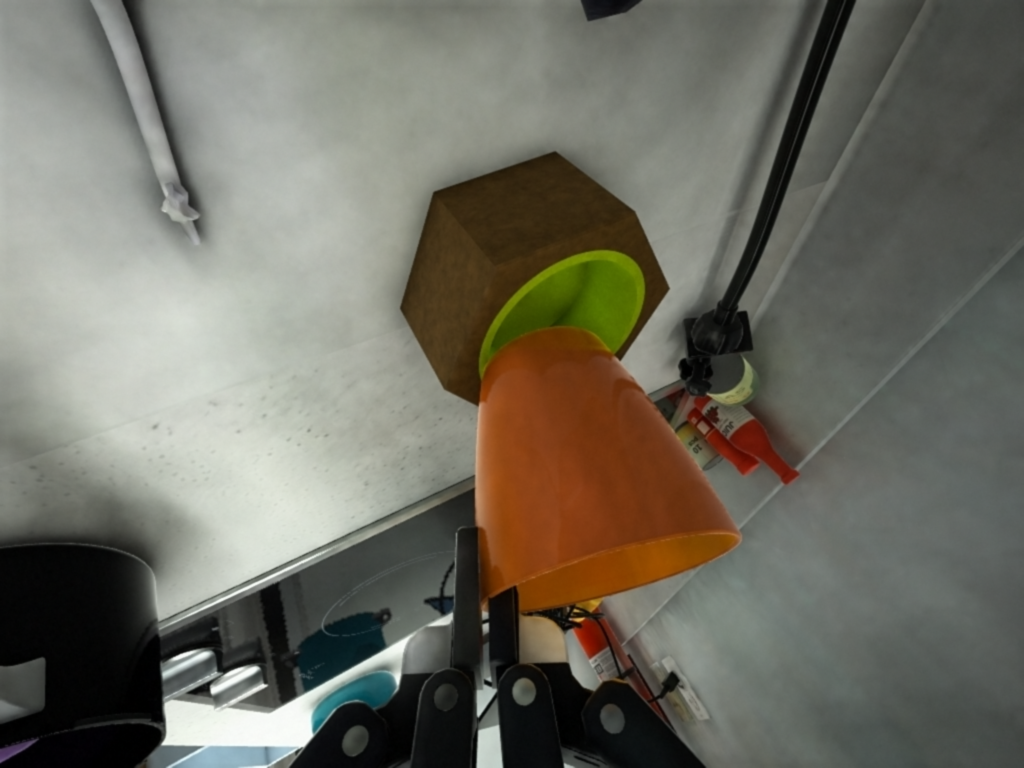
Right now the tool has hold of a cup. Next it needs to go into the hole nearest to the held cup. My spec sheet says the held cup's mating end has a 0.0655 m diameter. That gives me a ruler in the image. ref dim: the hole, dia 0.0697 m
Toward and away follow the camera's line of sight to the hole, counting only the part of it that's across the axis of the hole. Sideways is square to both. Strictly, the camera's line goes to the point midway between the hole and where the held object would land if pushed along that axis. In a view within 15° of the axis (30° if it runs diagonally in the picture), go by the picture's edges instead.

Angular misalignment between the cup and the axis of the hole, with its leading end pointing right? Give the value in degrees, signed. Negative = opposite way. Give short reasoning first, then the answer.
Leading end at x=543, y=366
50 mm back along its center line: x=581, y=485
If it were straight, that would be at x=619, y=467
The difference has a component of 41.2 px left
At about 3.01 px/mm, that's 41.2 / 3.01 = 13.7 mm
Its tail end leans asin(13.7 / 50) = 16° that way, so its leading end points right
=> 16
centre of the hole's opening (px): x=565, y=336
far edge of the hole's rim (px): x=590, y=371
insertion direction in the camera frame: [-0.46, -0.68, 0.56]
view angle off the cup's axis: 56°
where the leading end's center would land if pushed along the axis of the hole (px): x=534, y=354
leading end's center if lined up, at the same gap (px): x=575, y=348
